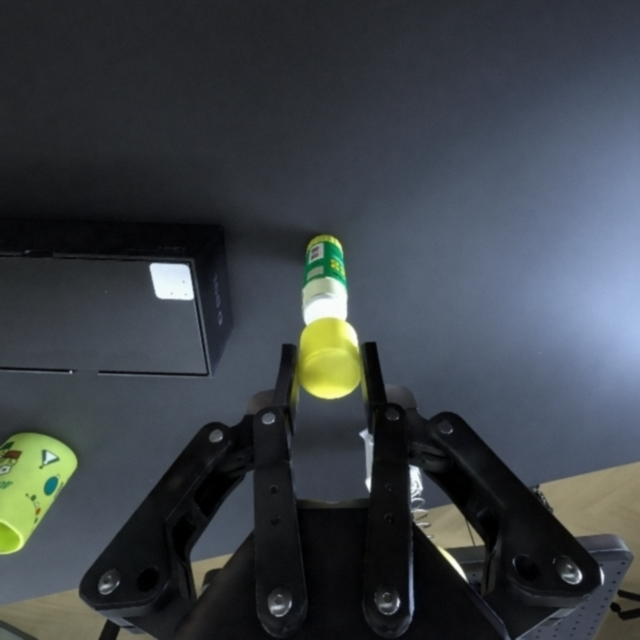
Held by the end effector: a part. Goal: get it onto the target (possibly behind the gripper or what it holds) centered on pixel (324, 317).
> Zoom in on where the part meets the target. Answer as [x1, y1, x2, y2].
[250, 280, 380, 410]
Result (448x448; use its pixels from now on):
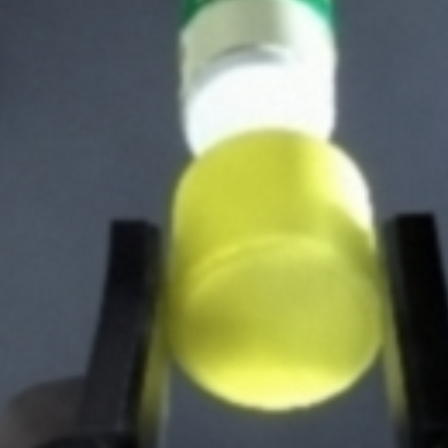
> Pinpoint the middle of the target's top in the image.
(256, 128)
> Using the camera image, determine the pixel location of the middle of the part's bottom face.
(271, 211)
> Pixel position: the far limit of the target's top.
(257, 189)
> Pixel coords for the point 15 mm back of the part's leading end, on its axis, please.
(273, 268)
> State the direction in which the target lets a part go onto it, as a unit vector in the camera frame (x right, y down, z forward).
[0.01, -0.52, 0.86]
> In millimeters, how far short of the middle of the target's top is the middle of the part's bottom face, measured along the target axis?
19 mm
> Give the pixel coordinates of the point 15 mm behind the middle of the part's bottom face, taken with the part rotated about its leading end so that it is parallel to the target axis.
(272, 270)
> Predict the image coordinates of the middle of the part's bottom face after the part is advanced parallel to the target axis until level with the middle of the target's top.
(270, 147)
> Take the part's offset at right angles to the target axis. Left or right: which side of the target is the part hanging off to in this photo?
right
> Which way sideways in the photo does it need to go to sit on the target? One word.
left
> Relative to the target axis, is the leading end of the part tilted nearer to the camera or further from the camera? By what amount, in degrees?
1 deg further
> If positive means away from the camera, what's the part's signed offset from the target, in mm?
+4 mm
